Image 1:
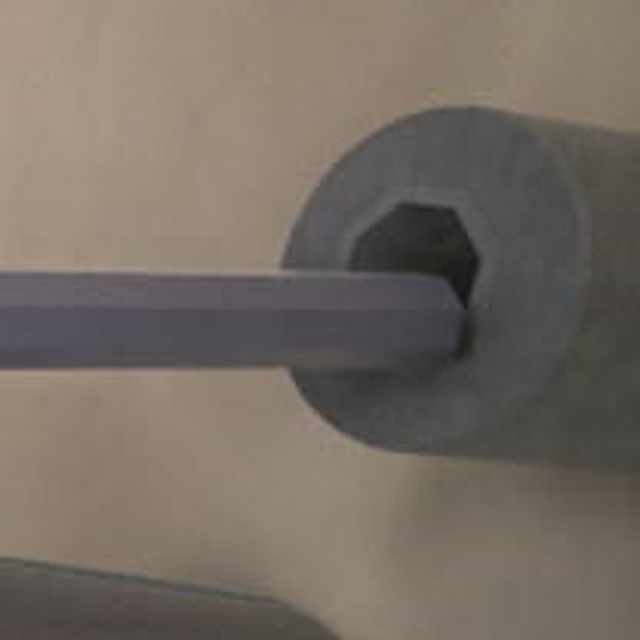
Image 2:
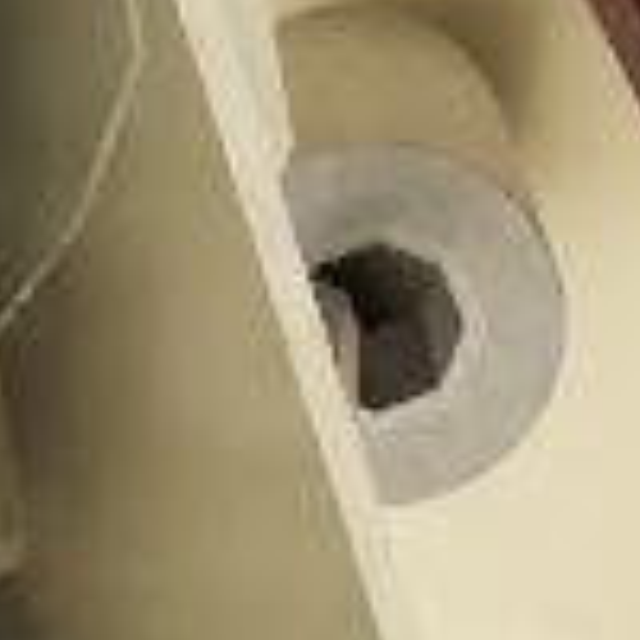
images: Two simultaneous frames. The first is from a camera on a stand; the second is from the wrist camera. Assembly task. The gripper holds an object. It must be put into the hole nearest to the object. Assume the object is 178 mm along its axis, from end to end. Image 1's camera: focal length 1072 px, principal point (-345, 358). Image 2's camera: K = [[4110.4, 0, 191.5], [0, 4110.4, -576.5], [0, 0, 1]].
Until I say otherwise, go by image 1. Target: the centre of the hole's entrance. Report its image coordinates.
(405, 279)

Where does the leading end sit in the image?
(427, 320)

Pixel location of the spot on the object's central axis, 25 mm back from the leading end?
(126, 317)

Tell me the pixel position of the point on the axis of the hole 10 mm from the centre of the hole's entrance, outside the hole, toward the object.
(292, 264)

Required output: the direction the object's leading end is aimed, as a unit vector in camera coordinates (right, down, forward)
[0.98, 0.00, 0.20]

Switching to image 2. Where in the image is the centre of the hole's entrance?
(377, 327)

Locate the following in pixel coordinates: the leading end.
(308, 325)

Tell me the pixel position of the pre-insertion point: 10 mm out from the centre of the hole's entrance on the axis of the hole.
(387, 374)

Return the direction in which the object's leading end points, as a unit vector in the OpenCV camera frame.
[0.06, -0.03, 1.00]

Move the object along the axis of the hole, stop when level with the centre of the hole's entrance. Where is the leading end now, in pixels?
(307, 319)

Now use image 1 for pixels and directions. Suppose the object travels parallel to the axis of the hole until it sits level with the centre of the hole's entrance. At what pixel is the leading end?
(443, 322)

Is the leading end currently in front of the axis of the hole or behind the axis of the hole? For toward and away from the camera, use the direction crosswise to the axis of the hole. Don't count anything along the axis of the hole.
In front

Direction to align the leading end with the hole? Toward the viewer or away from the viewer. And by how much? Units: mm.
Away, 4.1 mm

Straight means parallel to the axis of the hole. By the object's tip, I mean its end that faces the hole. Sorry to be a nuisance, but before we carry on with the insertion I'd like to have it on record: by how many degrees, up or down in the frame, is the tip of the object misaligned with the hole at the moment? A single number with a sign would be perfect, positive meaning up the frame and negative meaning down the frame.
+5.5°

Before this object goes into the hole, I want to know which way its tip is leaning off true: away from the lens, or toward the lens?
Away from the lens

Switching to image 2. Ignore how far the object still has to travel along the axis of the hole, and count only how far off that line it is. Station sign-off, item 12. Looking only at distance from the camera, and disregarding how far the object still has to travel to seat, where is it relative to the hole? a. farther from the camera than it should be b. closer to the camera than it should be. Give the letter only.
b

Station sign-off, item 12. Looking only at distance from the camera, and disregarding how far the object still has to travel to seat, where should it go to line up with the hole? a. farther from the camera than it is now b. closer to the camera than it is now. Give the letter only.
a
